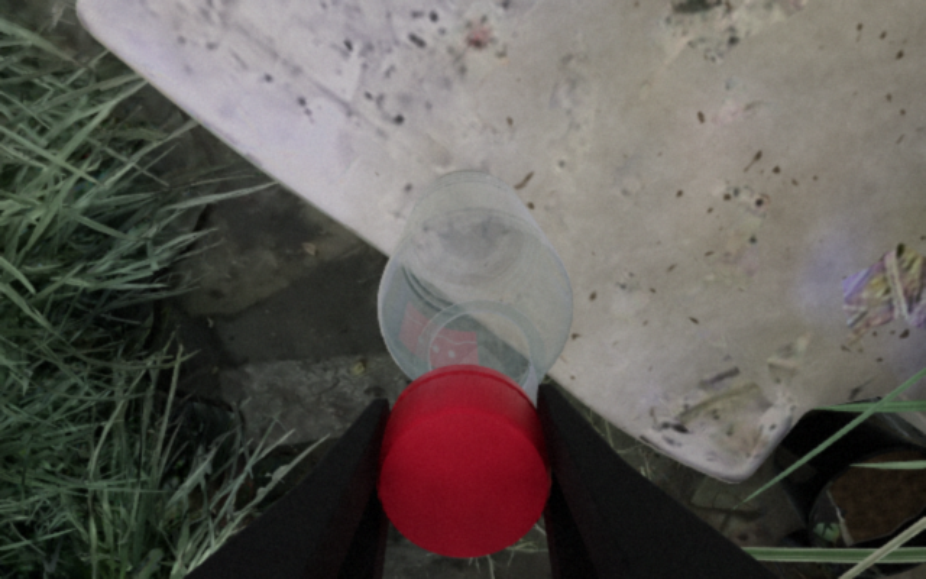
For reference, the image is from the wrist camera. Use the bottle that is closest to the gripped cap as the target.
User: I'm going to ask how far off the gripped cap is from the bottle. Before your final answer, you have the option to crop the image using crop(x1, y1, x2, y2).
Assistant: crop(310, 299, 590, 579)
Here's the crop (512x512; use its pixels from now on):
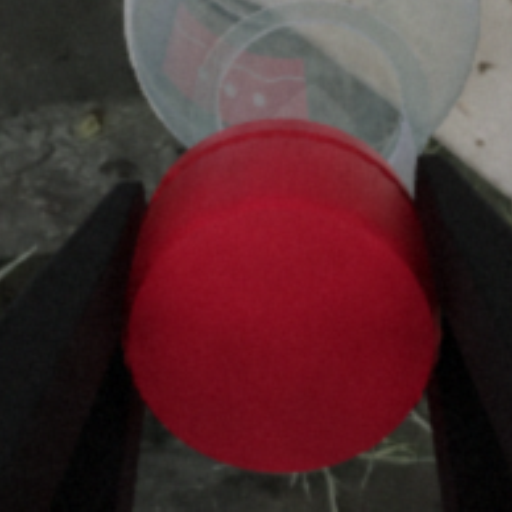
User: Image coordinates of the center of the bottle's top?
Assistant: (316, 173)
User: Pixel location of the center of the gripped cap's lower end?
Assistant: (281, 247)
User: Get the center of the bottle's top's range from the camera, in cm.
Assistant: 12.3 cm
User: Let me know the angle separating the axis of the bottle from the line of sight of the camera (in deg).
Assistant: 29°
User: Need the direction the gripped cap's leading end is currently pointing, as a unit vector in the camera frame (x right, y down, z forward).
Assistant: [0.01, -0.28, 0.96]
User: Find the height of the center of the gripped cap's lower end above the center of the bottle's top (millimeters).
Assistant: 10 mm
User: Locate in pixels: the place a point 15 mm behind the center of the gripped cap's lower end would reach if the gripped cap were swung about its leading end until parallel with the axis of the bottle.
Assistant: (283, 333)
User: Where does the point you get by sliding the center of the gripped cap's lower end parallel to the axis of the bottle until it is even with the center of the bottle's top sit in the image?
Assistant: (280, 200)
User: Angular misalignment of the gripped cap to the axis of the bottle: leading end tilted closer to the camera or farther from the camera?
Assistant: farther
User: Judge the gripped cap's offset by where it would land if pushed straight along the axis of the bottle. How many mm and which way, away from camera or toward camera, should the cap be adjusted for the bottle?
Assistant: 4 mm toward the camera.
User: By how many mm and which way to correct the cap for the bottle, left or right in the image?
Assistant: 5 mm right
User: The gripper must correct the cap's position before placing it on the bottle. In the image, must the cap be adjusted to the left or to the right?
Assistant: To the right
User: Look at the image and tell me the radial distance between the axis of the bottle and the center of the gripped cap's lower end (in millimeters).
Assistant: 6 mm
